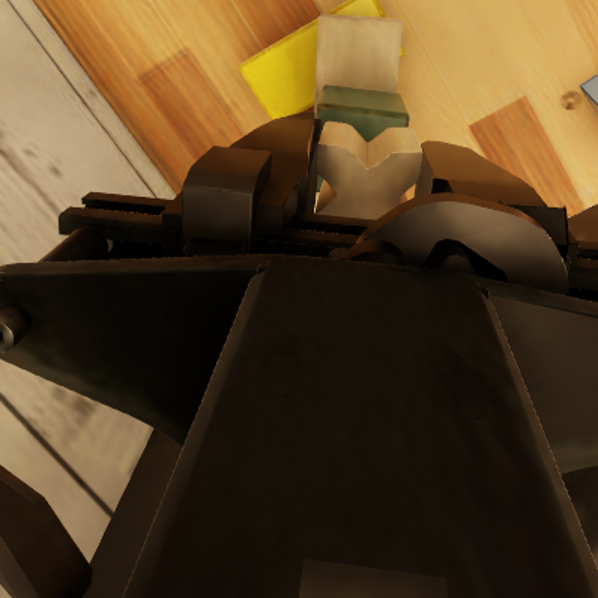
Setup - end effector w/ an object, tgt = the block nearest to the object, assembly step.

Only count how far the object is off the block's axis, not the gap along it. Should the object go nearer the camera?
No
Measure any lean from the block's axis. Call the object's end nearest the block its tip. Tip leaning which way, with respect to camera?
Away from the camera.
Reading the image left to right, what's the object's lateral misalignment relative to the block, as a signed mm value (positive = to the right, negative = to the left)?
+2.3 mm
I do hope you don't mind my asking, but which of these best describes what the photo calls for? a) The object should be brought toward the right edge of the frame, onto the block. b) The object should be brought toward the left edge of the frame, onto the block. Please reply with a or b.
b
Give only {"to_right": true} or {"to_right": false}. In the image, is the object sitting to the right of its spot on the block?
{"to_right": true}
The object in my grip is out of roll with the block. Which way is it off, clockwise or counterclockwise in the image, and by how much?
Counterclockwise, by 2.4°.
